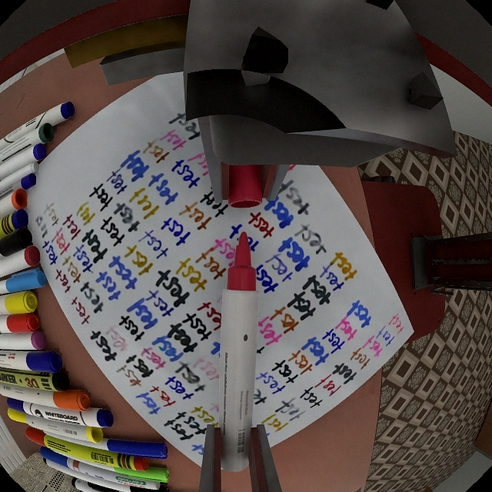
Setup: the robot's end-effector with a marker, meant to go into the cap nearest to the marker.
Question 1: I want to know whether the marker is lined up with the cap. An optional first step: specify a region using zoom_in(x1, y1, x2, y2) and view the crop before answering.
zoom_in(190, 160, 320, 290)
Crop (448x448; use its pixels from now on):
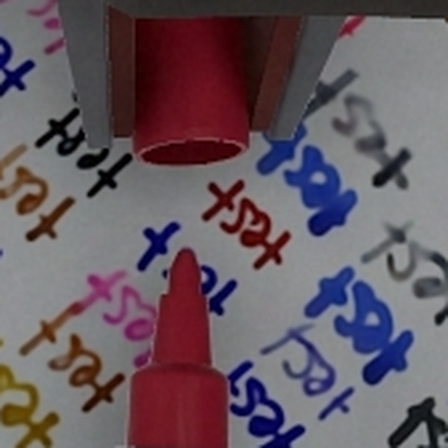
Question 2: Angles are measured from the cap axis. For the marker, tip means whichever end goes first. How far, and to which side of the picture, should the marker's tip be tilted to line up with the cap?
6.7° to the left
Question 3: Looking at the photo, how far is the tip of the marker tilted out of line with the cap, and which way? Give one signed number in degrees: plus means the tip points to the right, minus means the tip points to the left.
6.7°
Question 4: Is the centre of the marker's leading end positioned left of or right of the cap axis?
Left
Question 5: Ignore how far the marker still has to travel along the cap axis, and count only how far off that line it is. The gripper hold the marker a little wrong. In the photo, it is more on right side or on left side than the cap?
Left side
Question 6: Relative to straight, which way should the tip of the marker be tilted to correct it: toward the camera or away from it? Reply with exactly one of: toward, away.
toward
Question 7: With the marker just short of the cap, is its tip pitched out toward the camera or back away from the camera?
Back away from the camera
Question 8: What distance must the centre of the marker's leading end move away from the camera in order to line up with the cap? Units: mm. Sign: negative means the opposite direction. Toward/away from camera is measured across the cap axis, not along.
2
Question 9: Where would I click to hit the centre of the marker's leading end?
(186, 247)
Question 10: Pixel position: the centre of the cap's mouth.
(191, 153)
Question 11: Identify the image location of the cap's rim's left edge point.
(140, 157)
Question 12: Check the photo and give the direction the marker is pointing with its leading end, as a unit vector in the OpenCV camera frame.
[0.05, -0.99, 0.16]
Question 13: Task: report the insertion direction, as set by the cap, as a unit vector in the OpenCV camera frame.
[-0.07, -1.00, 0.06]
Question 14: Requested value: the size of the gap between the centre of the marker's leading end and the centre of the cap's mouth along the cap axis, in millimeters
13
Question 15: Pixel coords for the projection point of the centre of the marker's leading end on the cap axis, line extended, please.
(198, 247)
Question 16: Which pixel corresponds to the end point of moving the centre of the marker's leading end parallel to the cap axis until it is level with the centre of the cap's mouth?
(179, 151)
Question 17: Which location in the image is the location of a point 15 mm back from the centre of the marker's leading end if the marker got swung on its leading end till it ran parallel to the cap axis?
(194, 358)
